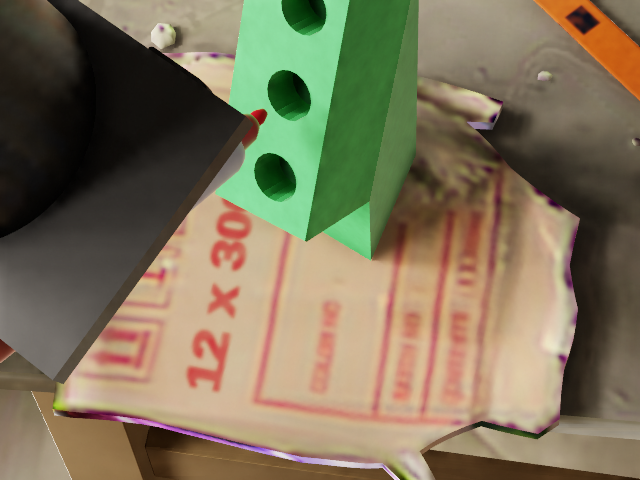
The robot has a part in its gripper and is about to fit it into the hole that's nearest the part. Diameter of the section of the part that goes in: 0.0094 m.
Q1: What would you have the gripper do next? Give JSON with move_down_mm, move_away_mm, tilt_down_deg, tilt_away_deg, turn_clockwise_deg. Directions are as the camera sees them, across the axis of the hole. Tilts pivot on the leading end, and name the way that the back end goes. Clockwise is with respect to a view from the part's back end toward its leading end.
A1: {"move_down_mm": -0.8, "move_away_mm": -1.8, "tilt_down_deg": -9, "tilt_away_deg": -12, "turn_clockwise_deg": 0}
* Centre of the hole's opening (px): (289, 95)
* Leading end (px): (265, 111)
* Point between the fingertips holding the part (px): (129, 220)
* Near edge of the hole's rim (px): (307, 85)
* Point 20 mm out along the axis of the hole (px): (246, 118)
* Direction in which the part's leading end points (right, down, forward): [0.62, -0.56, 0.55]
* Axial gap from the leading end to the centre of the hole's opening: 10.0 mm
